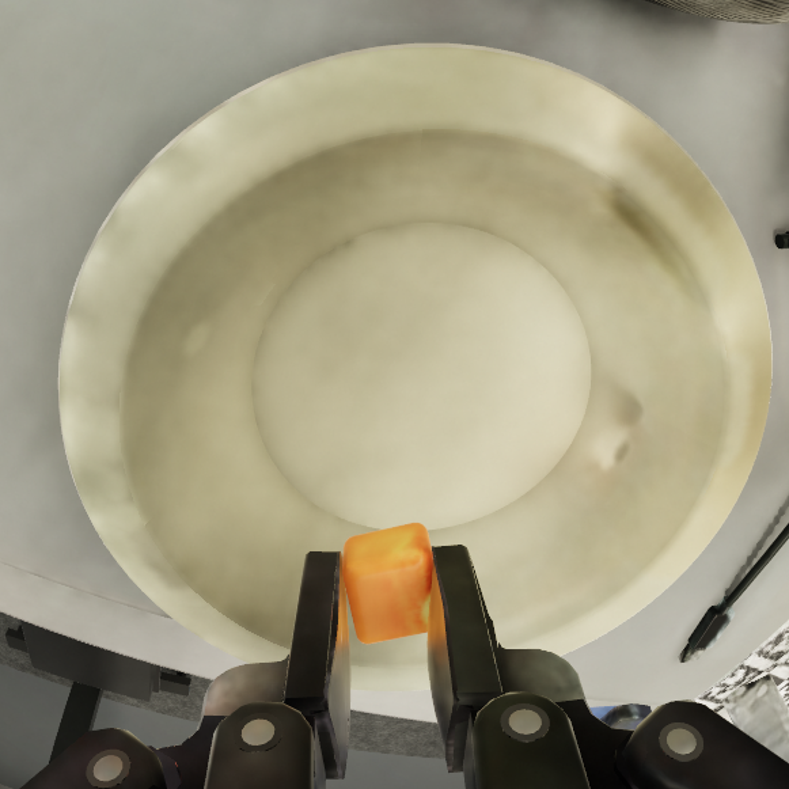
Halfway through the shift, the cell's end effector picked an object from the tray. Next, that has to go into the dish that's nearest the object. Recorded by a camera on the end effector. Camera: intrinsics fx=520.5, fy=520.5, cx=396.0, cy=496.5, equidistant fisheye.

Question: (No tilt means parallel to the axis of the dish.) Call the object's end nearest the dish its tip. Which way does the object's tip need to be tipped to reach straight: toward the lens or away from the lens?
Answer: Toward the lens, by 5°.
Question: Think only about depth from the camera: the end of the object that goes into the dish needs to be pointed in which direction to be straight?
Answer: Toward the camera
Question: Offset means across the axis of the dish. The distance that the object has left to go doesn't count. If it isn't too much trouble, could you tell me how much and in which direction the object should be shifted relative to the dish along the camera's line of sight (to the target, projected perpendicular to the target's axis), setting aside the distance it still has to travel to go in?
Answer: 11.3 mm toward the camera
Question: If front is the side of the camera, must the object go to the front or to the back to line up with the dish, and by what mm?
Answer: To the front, 11.3 mm.
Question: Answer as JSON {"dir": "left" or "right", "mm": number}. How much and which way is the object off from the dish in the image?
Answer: {"dir": "left", "mm": 13.9}
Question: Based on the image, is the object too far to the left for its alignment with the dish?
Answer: Yes
